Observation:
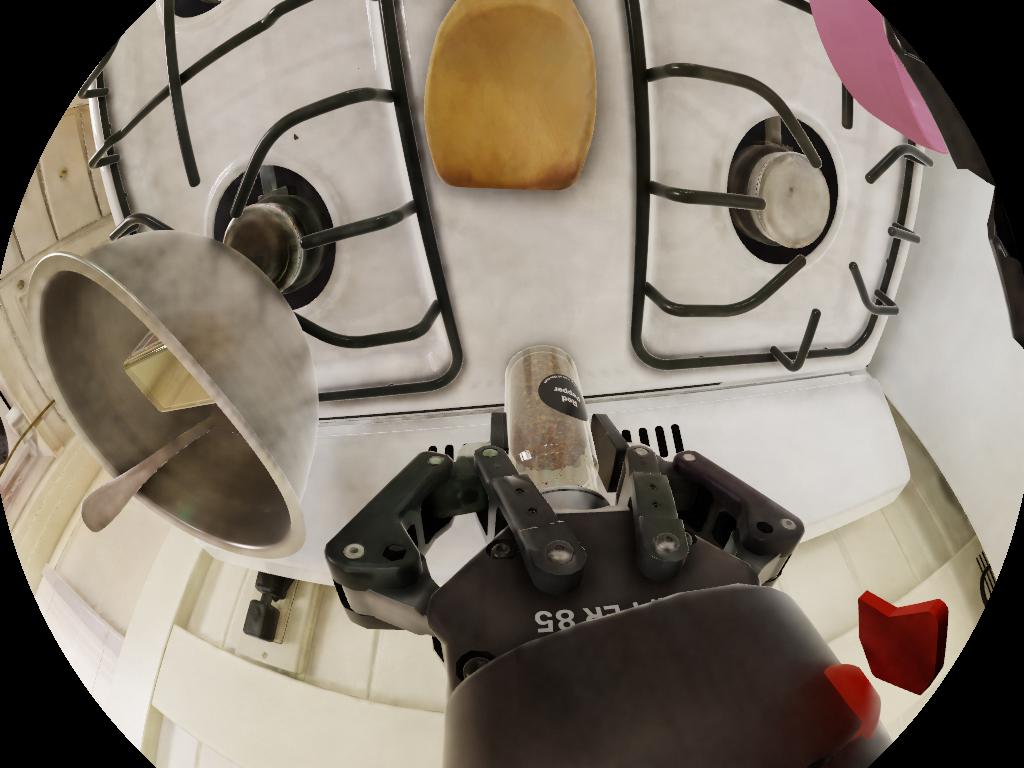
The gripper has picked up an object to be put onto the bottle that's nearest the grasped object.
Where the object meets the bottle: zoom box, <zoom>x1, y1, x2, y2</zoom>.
<zoom>480, 430, 630, 580</zoom>
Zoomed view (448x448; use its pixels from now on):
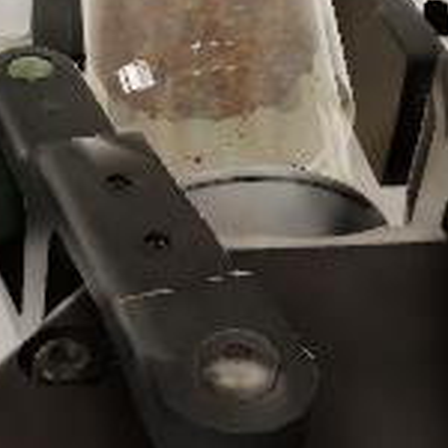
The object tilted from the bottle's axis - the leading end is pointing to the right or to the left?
left
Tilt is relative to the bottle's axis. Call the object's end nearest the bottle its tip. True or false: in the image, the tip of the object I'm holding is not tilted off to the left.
False
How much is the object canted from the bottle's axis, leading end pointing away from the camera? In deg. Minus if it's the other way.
9.4
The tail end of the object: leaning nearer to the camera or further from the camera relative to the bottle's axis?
nearer
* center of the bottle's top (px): x=221, y=222
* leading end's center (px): x=230, y=280
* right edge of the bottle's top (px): x=358, y=206
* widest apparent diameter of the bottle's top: 275 px
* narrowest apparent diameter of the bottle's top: 144 px
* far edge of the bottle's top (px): x=227, y=286
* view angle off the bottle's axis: 58.1 deg
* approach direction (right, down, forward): [0.00, -0.62, 0.78]
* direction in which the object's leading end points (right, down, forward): [-0.04, -0.48, 0.88]
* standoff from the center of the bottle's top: 9.5 mm
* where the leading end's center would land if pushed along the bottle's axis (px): x=224, y=222
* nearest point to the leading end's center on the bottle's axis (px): x=226, y=279
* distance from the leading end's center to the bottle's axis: 0.5 mm
